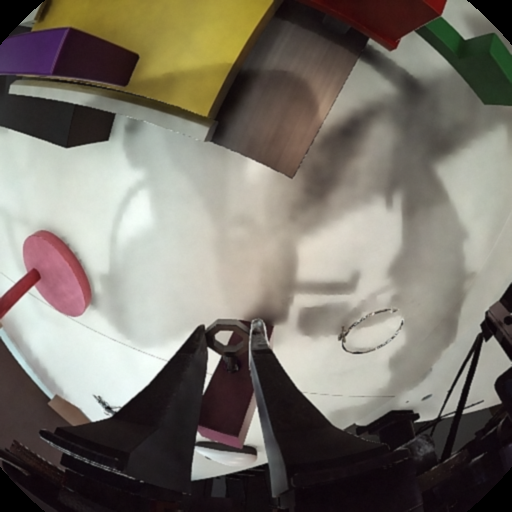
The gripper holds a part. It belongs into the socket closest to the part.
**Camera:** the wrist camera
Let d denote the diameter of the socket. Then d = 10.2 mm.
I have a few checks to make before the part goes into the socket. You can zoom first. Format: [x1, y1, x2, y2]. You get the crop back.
[180, 320, 280, 420]
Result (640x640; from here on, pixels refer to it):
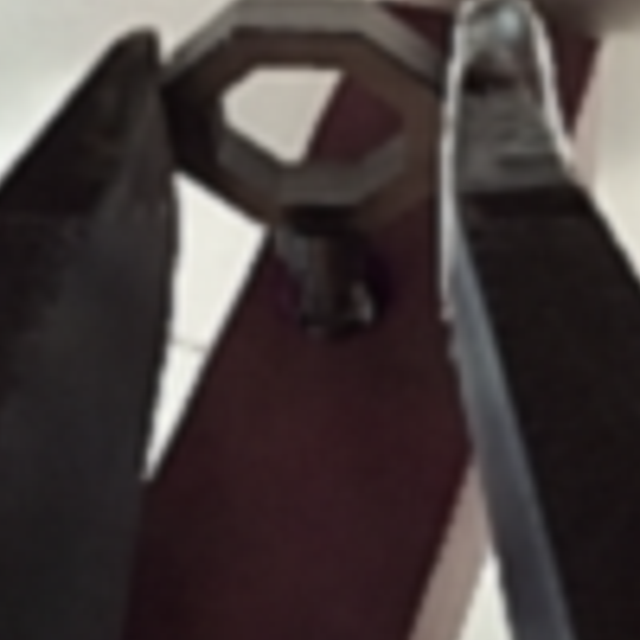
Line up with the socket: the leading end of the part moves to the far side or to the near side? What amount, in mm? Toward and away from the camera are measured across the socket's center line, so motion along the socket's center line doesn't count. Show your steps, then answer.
Leading end at [336, 331], socket at [337, 287]
Gap along the axis ≈ 4.1 mm
Pushed straight in, it lands at [340, 355]
Its miss has a component of 67.5 px to the near side
Scale that way ≈ 9.2 px/mm
Offset = 67.5 / 9.2 = 7.3 mm
So: far side, 7.3 mm
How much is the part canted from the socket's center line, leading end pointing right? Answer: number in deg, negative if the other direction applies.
-2
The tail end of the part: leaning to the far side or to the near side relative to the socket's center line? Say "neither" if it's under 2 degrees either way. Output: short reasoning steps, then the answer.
Leading end at [336, 331]
30 mm back along its center line: [306, 79]
If it were straight, that would be at [296, 113]
The difference has a component of 33.7 px to the far side
At about 10.37 px/mm, that's 33.7 / 10.37 = 3.2 mm
Its tail end leans asin(3.2 / 30) = 6° that way, so its leading end points to the near side
So: far side
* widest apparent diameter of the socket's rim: 112 px
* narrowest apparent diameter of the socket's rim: 90 px
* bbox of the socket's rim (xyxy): [281, 242, 393, 333]
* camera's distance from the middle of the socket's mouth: 13.7 cm
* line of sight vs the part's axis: 38 degrees
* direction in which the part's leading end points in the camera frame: [0.01, 0.92, 0.39]
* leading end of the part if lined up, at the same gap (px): [332, 262]
